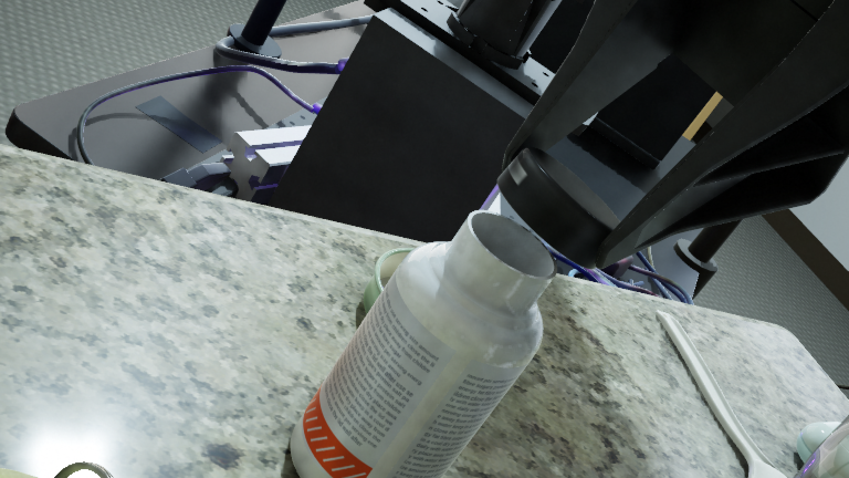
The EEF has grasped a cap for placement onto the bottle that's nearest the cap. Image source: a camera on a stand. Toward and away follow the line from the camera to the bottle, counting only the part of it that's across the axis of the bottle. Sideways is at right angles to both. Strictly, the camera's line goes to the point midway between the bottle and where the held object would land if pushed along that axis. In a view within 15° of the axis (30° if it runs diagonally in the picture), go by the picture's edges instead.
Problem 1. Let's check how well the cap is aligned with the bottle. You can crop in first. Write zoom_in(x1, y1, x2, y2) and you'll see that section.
zoom_in(440, 140, 650, 350)
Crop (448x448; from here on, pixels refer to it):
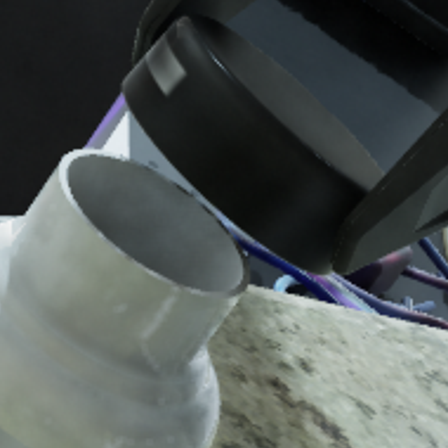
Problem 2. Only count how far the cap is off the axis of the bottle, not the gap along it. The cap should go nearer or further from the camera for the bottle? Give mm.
Nearer, 8.8 mm.
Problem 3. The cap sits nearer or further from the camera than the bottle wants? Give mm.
Further, 8.8 mm.
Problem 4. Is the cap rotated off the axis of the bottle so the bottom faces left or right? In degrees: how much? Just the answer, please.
left, 8°
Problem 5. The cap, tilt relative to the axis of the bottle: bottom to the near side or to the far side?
near side
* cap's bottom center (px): (226, 177)
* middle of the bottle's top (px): (155, 221)
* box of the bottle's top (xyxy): [59, 148, 250, 298]
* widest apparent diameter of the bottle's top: 226 px
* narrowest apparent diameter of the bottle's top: 91 px
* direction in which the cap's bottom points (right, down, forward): [-0.64, 0.71, 0.29]
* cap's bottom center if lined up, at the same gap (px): (185, 178)
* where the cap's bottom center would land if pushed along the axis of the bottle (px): (196, 220)
